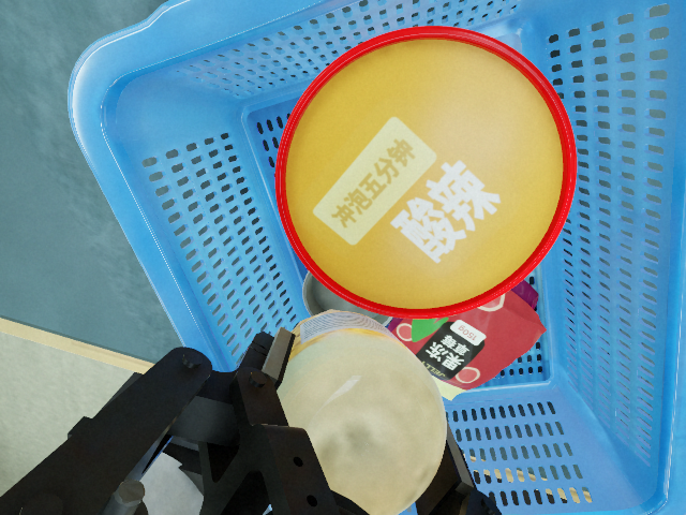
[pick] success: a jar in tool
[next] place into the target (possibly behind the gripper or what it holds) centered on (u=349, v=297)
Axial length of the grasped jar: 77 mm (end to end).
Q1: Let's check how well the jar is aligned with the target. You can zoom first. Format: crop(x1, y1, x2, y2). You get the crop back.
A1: crop(200, 125, 590, 515)
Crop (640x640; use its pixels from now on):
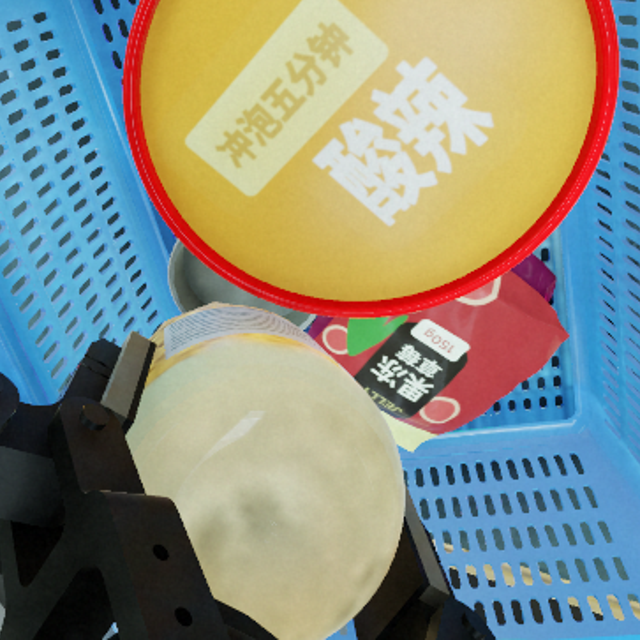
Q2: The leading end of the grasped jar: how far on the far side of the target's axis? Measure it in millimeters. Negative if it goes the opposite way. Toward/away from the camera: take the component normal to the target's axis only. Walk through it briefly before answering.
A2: Leading end at [223, 401], target at [245, 282]
Gap along the axis ≈ 82.4 mm
Pushed straight in, it lands at [250, 272]
Its miss has a component of 10.1 px toward the camera
Scale that way ≈ 1.99 px/mm
Offset = 10.1 / 1.99 = 5.1 mm
Final answer: -5.1
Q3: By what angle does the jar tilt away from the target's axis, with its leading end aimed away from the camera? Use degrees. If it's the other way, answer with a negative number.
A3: +25
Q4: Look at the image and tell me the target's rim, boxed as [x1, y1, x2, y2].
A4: [173, 214, 320, 343]
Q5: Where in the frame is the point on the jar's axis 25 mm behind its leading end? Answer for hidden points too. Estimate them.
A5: [232, 430]
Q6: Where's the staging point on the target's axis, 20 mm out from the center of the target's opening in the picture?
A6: [240, 306]
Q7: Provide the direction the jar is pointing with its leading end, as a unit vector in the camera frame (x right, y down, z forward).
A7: [-0.12, -0.04, 0.99]
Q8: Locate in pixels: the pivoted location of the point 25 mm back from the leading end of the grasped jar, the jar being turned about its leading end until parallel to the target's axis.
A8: [210, 461]
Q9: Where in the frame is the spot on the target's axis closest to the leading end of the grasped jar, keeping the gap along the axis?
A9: [217, 412]
